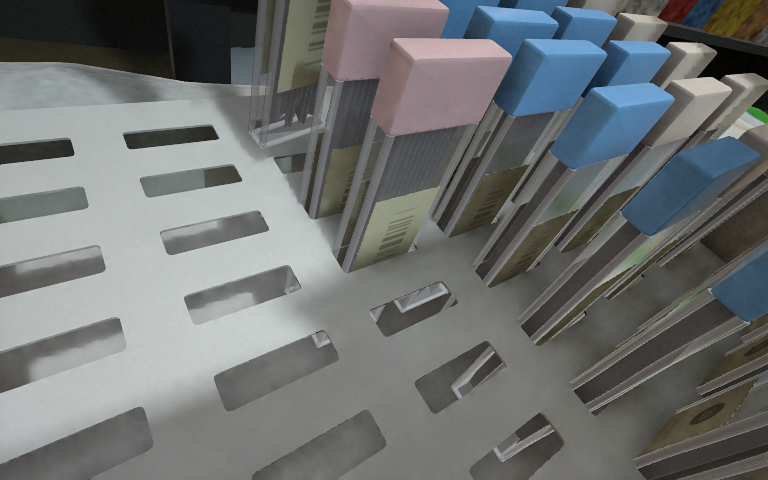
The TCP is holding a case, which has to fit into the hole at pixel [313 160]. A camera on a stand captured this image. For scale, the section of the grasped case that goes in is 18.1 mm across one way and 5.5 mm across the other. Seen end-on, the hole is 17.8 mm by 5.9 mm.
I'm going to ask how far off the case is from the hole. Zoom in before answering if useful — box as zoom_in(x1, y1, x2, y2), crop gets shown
zoom_in(110, 0, 410, 300)
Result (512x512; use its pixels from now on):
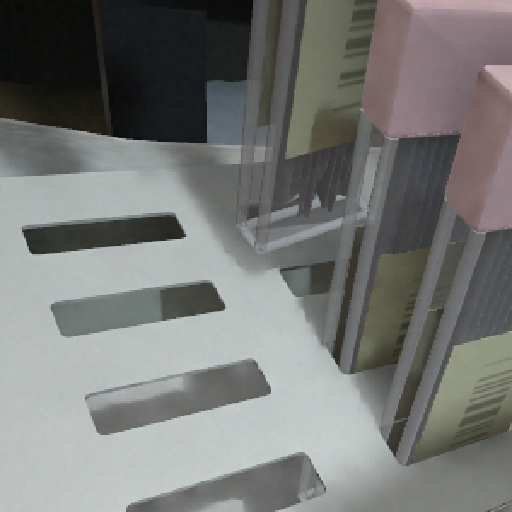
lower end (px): (308, 222)
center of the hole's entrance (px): (348, 273)
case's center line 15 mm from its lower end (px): (327, 124)
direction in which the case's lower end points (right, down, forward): [-0.33, 0.50, 0.80]
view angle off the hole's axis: 52°
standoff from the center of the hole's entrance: 6.1 mm
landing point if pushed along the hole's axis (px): (304, 260)
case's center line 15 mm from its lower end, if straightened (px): (322, 109)
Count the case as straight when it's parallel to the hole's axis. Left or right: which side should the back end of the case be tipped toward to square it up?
Left
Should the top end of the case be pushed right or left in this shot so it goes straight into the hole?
Left.
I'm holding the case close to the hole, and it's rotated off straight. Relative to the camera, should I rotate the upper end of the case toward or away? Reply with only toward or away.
away
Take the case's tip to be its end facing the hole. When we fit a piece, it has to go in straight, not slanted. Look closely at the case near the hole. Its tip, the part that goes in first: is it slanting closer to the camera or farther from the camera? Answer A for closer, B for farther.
B
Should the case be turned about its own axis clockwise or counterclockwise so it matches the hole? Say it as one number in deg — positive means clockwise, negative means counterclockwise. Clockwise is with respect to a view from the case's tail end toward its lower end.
12
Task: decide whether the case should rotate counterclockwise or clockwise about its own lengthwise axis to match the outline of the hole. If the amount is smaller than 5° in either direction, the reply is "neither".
clockwise
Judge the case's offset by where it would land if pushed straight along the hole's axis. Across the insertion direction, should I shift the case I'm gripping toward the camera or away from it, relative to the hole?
I should shift it toward the camera.
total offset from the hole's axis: 6.0 mm
